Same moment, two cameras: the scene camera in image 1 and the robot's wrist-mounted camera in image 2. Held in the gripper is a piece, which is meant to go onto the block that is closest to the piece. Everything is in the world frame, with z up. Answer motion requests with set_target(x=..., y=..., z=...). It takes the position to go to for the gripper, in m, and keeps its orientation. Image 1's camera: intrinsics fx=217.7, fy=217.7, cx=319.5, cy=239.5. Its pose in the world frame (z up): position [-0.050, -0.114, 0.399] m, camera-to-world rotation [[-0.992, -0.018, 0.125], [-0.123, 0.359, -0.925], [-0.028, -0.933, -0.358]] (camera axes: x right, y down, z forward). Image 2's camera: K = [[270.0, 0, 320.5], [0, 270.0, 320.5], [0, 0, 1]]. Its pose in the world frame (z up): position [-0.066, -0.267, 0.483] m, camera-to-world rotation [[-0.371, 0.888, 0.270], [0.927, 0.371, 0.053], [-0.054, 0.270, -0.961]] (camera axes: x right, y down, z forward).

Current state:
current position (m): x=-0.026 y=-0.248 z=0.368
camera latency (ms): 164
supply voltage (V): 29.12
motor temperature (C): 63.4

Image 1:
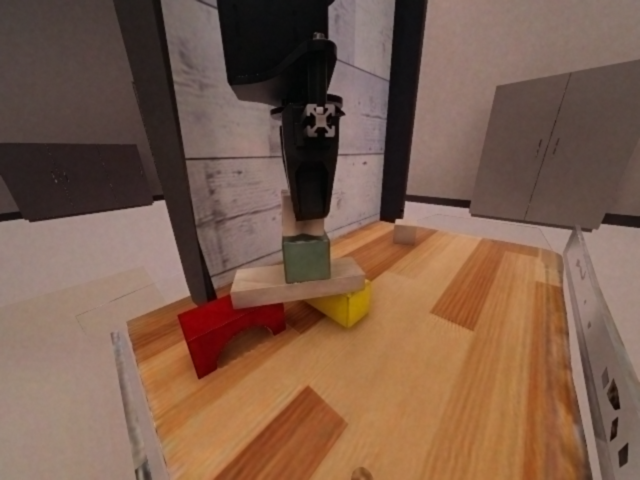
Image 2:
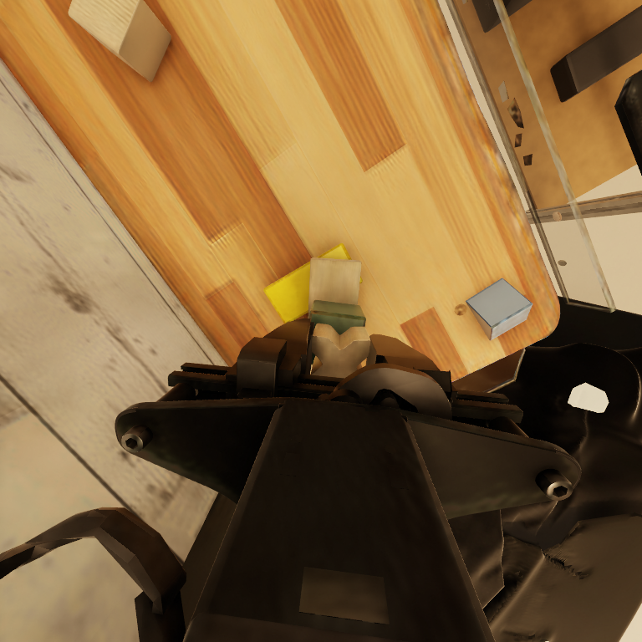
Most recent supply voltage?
29.12 V
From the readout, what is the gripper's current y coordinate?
-0.248
